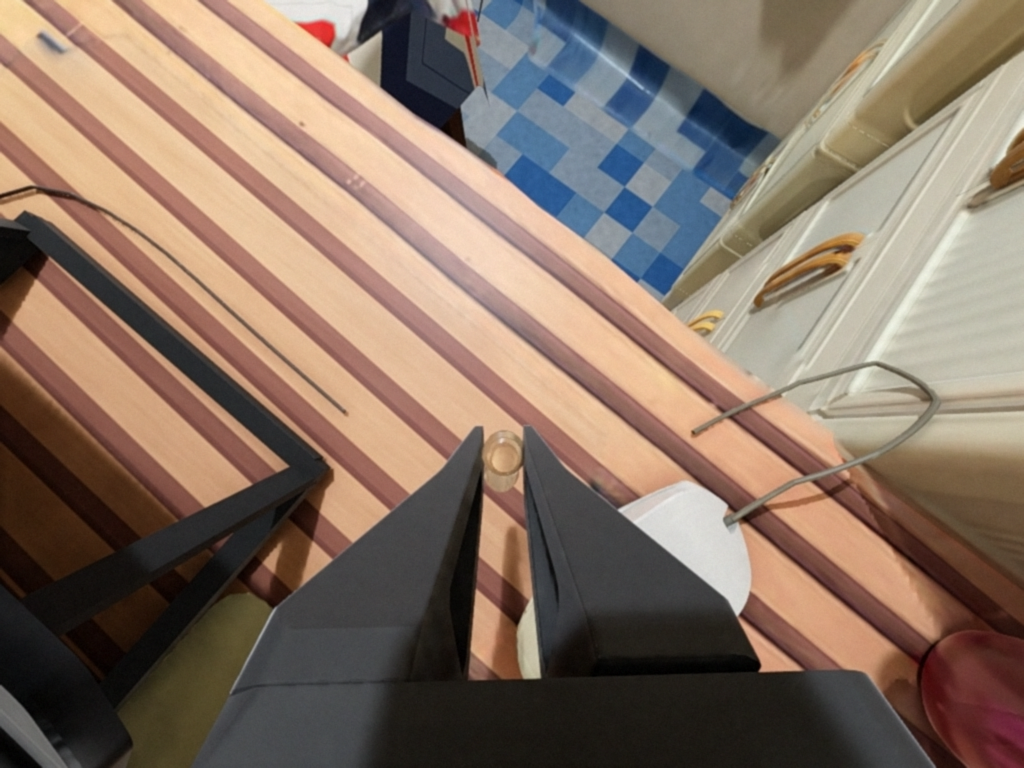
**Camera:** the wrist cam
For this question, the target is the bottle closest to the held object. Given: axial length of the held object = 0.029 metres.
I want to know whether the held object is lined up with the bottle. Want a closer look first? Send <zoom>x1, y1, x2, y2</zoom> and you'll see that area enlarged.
<zoom>440, 380, 570, 510</zoom>
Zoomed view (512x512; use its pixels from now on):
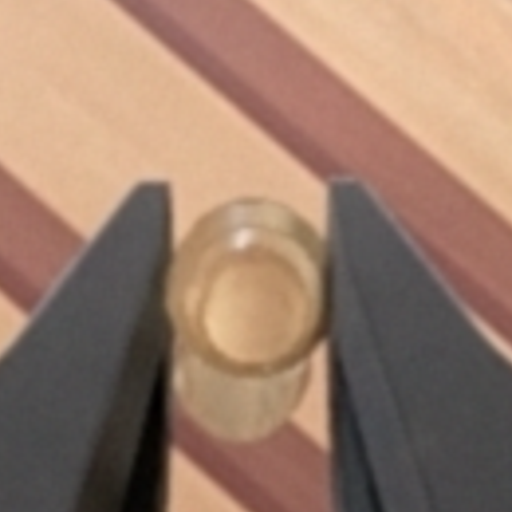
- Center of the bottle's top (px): (240, 382)
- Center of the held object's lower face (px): (251, 275)
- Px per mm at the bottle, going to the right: 11.0
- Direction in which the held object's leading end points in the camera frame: [-0.03, 0.11, 0.99]
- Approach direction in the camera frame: [-0.01, 0.12, 0.99]

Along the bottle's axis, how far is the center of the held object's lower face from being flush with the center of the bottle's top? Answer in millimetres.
Unclear from nearly end-on: roughly 0 to 10 mm. A side view would help.
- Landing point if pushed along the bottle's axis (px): (252, 273)

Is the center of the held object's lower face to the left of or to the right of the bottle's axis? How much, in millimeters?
Right, 1 mm

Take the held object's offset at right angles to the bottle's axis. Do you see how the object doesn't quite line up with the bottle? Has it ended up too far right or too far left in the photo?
It's ended up too far right.

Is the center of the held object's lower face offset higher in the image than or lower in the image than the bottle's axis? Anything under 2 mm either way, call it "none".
Higher

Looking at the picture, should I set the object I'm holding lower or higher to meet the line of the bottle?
lower

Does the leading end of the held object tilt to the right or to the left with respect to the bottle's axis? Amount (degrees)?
Left, 1 degree

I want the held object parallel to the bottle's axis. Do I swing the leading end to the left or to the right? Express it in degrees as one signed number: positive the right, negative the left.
1
